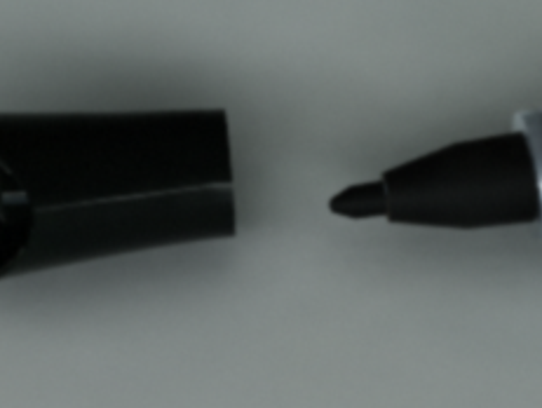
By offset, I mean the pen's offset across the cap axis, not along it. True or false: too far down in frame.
True
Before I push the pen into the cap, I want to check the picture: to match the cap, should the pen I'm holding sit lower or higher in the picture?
higher
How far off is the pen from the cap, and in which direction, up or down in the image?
4.8 mm down
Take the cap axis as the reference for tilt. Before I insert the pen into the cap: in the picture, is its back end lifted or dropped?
Lifted
